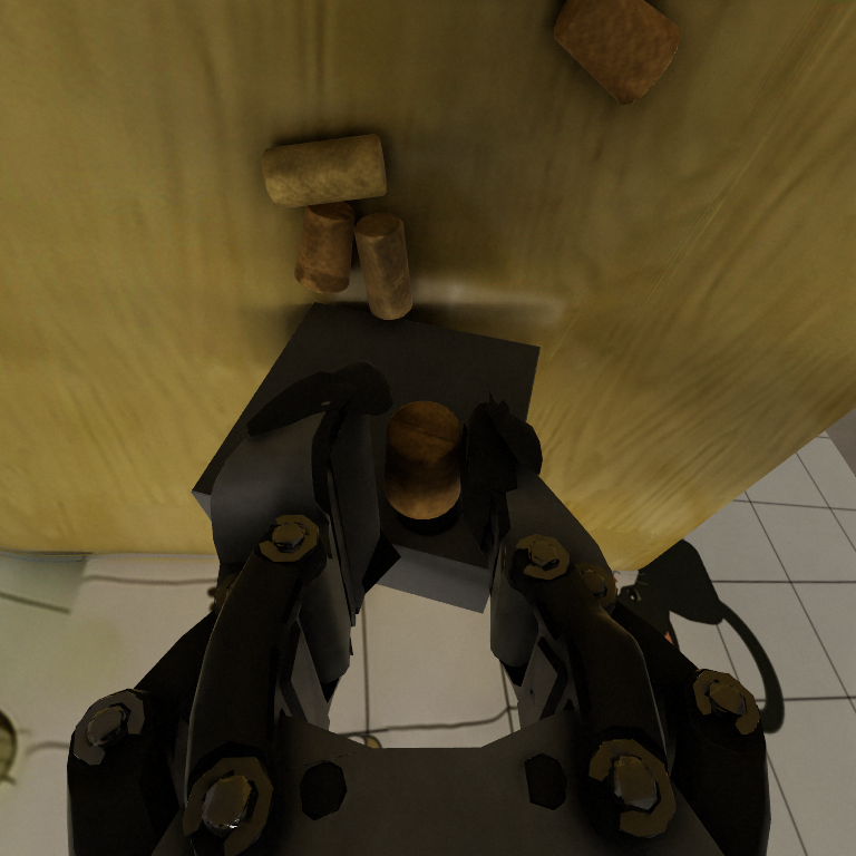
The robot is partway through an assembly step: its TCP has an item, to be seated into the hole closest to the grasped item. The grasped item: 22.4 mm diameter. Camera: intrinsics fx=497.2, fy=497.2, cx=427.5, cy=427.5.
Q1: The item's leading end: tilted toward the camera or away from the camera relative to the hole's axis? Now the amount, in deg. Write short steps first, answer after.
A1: Leading end at (422, 483)
30 mm back along its center line: (423, 430)
If it were straight, that would be at (424, 419)
The difference has a component of 10.7 px toward the camera
At about 3.26 px/mm, that's 10.7 / 3.26 = 3.3 mm
Its back end leans asin(3.3 / 30) = 6° that way, so its leading end points away from the camera
Answer: 6° away

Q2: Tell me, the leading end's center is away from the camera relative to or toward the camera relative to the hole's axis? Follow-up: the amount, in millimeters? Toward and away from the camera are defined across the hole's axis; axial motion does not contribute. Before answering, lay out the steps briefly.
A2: Leading end at (422, 483), hole at (428, 503)
Gap along the axis ≈ 22.0 mm
Pushed straight in, it lands at (421, 518)
Its miss has a component of 15.8 px toward the camera
Scale that way ≈ 2.71 px/mm
Offset = 15.8 / 2.71 = 5.8 mm
Answer: 5.8 mm toward
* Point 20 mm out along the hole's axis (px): (429, 470)
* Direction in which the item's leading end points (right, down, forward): [-0.02, 0.52, 0.85]
